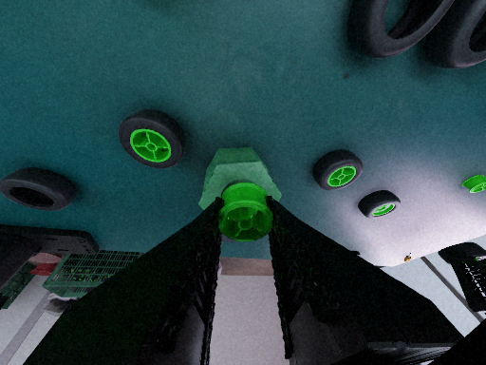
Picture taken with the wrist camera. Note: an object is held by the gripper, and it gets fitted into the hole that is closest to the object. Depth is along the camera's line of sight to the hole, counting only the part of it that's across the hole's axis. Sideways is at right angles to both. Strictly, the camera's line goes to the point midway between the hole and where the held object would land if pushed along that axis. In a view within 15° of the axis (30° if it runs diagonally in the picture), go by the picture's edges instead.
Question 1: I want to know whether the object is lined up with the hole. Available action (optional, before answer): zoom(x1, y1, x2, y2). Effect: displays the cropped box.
zoom(180, 130, 290, 240)
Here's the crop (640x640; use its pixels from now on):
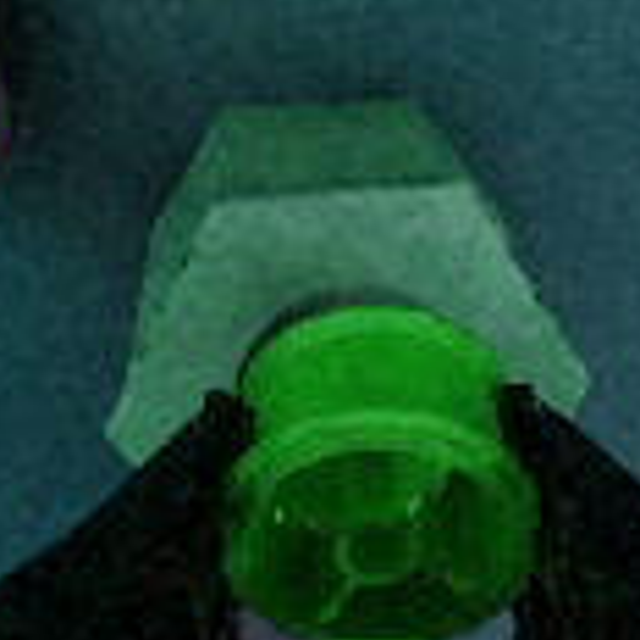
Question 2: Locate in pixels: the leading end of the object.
(375, 418)
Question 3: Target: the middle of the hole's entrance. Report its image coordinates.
(356, 405)
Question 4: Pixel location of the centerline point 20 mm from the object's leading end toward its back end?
(377, 541)
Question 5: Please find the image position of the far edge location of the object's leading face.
(421, 513)
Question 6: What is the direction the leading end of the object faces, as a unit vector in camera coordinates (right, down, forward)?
[0.00, -0.51, 0.86]
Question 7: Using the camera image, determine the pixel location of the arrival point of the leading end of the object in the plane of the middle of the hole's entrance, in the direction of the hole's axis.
(356, 372)
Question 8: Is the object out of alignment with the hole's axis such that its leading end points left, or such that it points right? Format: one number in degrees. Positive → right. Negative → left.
13
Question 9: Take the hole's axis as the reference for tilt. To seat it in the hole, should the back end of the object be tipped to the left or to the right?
right
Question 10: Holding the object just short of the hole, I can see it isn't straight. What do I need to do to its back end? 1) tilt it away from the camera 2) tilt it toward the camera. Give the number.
2
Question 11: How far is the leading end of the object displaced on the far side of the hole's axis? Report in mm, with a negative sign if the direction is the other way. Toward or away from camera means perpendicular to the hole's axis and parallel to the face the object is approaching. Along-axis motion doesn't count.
-4.7
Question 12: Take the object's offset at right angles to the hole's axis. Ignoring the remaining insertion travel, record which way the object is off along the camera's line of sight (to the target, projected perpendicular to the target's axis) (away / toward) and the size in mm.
Toward, 4.7 mm
